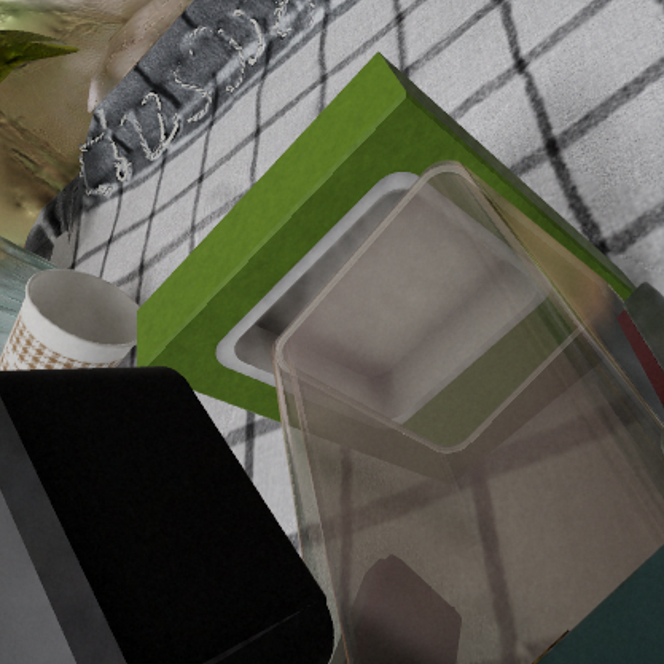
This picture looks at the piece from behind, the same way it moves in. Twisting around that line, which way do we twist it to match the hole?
Clockwise.
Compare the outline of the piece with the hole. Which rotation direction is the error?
Counterclockwise
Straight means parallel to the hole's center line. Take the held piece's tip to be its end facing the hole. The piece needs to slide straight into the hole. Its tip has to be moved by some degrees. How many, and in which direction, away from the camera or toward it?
11.3 degrees, toward the camera.
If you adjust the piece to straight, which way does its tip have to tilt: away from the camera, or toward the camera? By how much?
Toward the camera, 11.3 degrees
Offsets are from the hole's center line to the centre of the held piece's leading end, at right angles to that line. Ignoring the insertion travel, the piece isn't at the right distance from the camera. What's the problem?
It's too close to the camera.
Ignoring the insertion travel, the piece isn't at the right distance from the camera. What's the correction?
Move it farther from the camera.
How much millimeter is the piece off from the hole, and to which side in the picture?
11 mm to the right
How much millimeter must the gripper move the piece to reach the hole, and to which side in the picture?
11 mm to the left
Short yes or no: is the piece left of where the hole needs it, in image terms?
No
